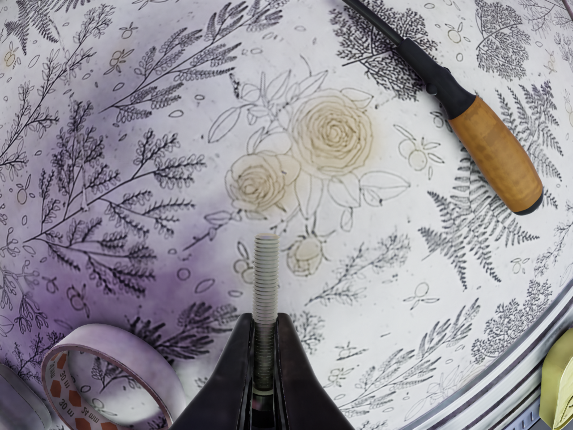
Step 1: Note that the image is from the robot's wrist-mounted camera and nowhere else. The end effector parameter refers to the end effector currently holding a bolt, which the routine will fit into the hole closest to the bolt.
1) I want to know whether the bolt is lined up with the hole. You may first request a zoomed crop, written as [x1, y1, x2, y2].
[170, 250, 350, 430]
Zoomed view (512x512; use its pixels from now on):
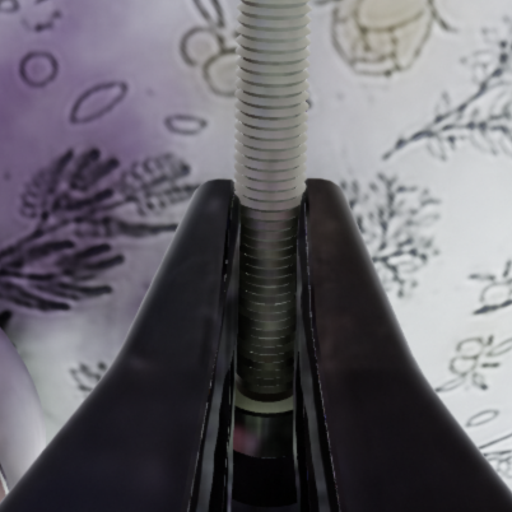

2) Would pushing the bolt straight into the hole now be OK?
Yes. It's lined up and straight, so slide it straight in.

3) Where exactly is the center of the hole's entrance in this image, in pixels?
[267, 467]

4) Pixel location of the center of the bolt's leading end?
[267, 429]

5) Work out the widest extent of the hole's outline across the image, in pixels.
118 px

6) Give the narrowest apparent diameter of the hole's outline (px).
75 px

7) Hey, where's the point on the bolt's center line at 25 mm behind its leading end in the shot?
[268, 272]

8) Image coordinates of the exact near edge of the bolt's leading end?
[267, 461]

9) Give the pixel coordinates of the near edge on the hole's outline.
[267, 507]

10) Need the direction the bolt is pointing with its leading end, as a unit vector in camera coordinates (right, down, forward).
[-0.04, 1.00, 0.08]

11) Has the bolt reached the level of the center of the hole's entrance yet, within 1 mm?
no

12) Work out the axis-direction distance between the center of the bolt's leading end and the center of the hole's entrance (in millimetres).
6.9 mm

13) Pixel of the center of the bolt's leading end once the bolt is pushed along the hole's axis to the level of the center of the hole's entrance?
[267, 465]
